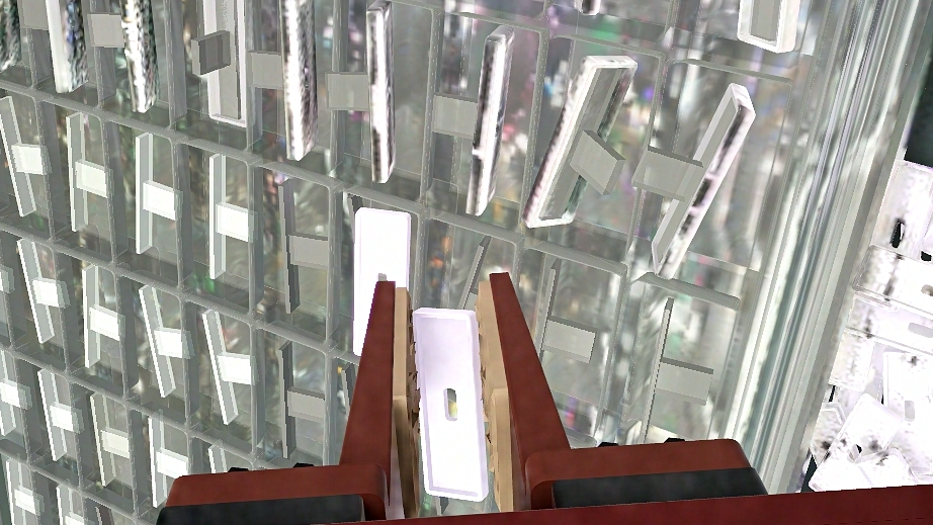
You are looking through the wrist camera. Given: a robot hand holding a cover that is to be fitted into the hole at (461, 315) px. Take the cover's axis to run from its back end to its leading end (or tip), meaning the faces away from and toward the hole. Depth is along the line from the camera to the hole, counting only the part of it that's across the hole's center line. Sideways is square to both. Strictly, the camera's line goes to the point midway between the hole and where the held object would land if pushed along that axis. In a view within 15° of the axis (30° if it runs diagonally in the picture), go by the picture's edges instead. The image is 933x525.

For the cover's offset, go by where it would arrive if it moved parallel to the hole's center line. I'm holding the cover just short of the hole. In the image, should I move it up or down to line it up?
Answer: up
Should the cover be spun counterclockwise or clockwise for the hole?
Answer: Clockwise
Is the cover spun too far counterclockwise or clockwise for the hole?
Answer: Counterclockwise
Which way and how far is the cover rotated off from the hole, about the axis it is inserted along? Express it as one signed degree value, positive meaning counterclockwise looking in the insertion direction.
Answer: +14°
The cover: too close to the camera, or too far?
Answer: Too close
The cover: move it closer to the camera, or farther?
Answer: Farther
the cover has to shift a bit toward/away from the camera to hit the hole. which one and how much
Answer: away, 11.1 mm
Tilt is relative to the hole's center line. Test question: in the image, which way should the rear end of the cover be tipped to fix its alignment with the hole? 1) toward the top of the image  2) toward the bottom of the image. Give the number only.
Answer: 2
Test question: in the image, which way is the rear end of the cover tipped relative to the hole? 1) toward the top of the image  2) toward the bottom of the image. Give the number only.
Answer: 1
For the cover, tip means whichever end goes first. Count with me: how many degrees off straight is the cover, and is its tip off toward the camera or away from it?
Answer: 10 degrees, away from the camera.
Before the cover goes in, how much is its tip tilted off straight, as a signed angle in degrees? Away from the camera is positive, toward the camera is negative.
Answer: +10°
